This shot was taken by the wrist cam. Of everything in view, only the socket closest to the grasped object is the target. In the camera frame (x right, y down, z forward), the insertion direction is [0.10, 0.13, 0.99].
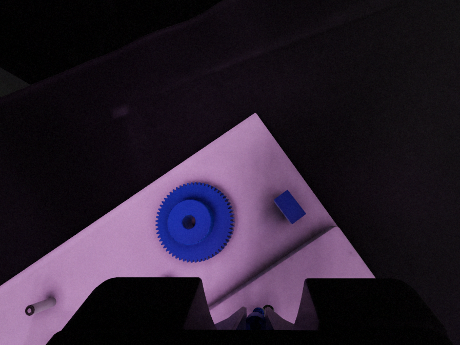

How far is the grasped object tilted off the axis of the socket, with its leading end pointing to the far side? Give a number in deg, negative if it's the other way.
5
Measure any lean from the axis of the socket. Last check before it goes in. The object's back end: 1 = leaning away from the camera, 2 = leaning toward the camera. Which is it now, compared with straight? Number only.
2
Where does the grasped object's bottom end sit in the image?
(258, 313)
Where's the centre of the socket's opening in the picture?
(267, 311)
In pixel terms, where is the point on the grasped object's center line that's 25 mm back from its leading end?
(255, 326)
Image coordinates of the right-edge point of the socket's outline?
(274, 312)
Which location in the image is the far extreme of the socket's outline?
(267, 318)
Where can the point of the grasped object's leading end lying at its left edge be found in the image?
(252, 312)
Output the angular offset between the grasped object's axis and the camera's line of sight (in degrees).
16 degrees
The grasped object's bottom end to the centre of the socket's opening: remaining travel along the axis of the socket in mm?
6.9 mm
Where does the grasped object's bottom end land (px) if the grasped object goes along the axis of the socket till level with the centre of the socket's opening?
(259, 309)
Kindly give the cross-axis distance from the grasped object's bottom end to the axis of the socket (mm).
6.4 mm
